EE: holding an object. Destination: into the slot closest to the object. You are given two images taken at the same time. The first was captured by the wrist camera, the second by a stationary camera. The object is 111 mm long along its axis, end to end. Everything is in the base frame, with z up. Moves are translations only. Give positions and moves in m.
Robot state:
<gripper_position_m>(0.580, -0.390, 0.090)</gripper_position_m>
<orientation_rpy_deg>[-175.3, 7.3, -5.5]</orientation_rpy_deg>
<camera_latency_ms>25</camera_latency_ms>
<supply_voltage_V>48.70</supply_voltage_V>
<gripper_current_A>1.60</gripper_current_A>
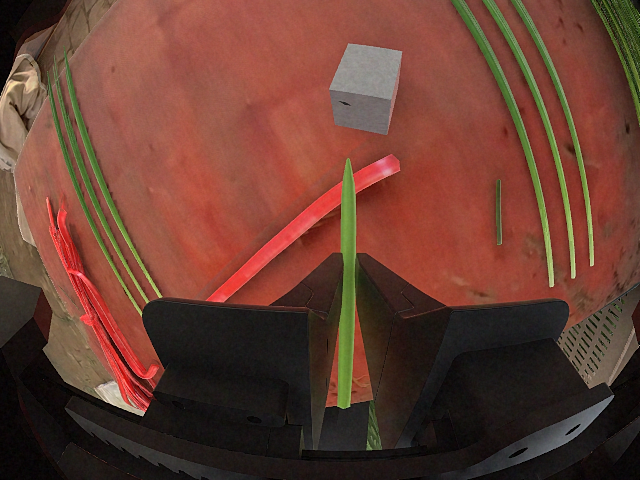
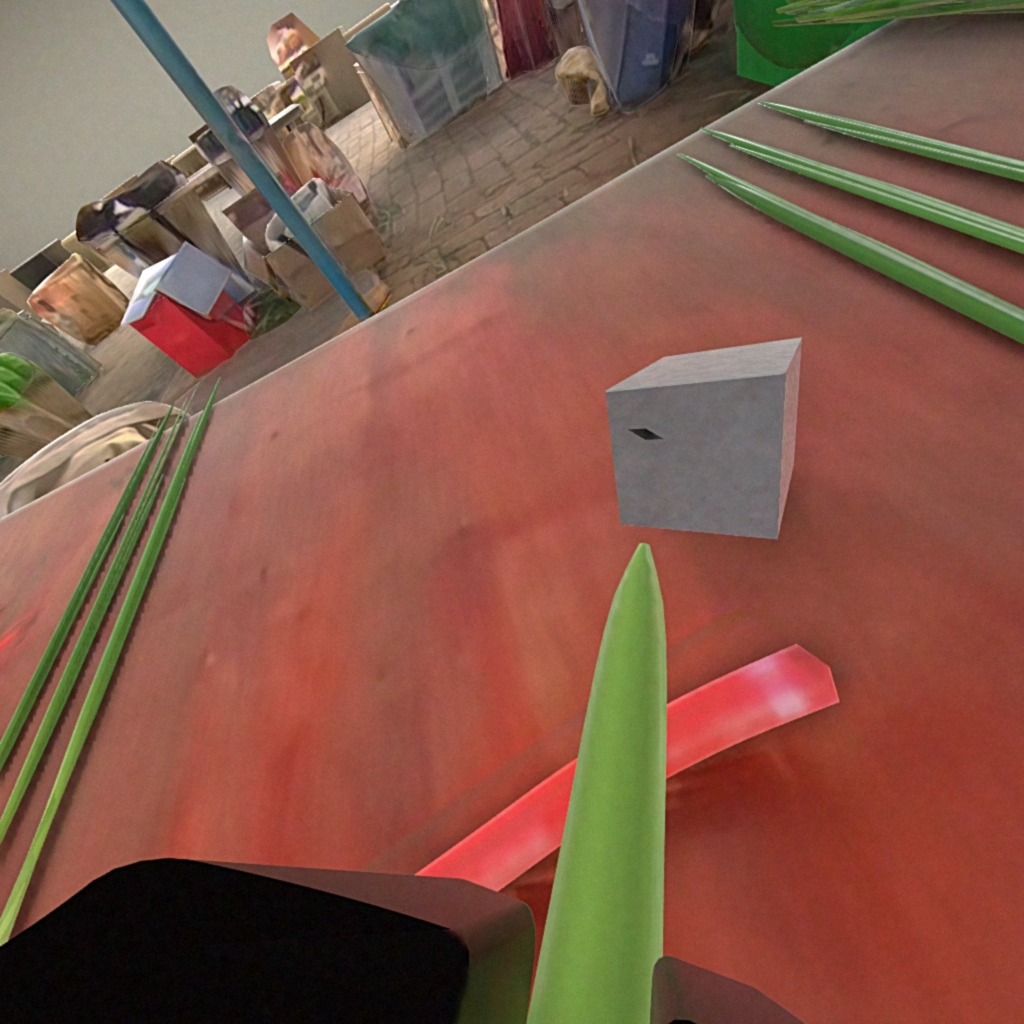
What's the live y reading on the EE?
-0.390 m
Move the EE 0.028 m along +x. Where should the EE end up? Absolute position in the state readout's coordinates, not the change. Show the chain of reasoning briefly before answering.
Now at (0.580, -0.390, 0.090)
Move by (0.028, 0.000, 0.000)
x: 0.580 + 0.028 = 0.608
y: -0.390 + 0.000 = -0.390
z: 0.090 + 0.000 = 0.090
Answer: (0.608, -0.390, 0.090)
